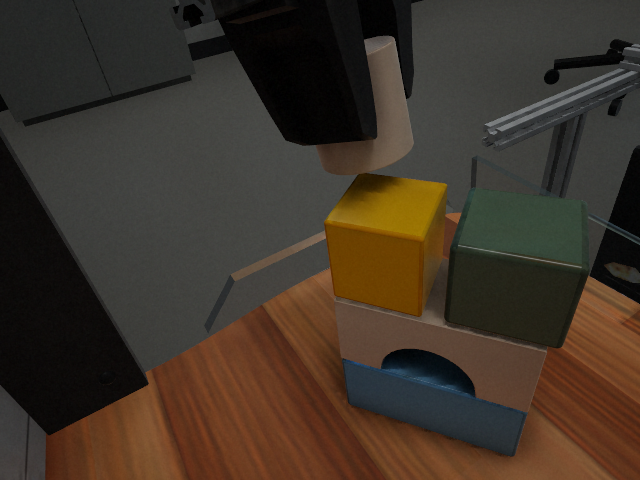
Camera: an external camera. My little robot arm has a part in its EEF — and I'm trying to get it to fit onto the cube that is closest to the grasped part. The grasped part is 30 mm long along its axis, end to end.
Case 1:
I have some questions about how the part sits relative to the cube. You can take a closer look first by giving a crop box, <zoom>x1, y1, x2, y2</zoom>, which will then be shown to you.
<zoom>280, 50, 510, 280</zoom>
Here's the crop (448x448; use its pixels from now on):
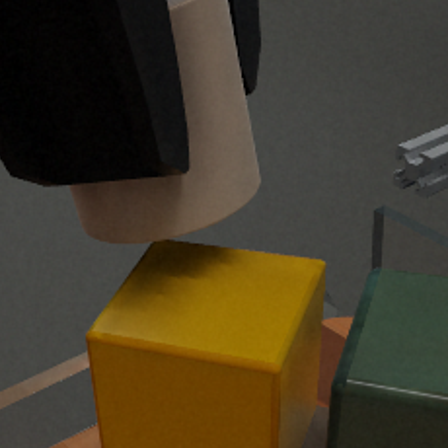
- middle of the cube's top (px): (209, 293)
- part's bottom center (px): (169, 201)
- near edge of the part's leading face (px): (167, 240)
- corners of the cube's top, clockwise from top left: (154, 235), (329, 256), (280, 367), (81, 332)
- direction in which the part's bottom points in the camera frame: [0.28, 0.81, 0.51]
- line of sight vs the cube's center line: 57 deg
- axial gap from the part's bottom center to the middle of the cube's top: 6 mm
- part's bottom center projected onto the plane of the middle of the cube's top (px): (171, 237)
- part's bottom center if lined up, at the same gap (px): (208, 255)

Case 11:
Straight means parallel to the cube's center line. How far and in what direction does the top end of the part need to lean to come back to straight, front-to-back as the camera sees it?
5° toward the camera

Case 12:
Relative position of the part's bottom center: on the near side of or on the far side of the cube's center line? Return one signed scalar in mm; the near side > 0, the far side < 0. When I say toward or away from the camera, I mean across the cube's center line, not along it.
-17

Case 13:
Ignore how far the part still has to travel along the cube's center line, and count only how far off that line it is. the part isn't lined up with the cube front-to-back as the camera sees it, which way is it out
back, away from the camera

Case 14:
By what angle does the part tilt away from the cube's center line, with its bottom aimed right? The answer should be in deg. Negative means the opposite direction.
10

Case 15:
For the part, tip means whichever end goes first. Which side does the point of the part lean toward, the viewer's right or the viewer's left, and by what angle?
The viewer's right, 10°
